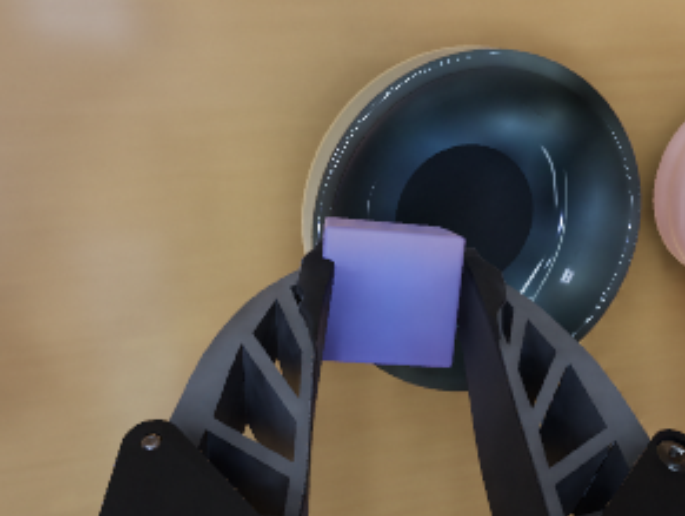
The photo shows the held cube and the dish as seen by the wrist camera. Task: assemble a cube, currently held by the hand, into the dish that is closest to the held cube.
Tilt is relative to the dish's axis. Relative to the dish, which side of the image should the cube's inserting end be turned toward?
Left
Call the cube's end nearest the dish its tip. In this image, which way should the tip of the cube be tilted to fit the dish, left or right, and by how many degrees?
Left, 5 degrees
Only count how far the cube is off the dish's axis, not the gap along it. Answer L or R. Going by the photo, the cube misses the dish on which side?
L
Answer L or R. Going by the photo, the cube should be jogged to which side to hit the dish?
R
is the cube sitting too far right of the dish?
no
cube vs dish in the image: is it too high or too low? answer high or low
low
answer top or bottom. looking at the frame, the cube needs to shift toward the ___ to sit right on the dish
top
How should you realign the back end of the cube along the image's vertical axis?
Tilt it down
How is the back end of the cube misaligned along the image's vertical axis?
Tilted up
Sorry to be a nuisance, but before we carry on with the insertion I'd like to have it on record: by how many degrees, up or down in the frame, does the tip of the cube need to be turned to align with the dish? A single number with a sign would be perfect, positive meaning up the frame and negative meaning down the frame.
+9°
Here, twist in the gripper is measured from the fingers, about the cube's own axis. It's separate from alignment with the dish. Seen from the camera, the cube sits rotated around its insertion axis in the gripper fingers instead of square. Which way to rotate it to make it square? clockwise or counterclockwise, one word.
counterclockwise
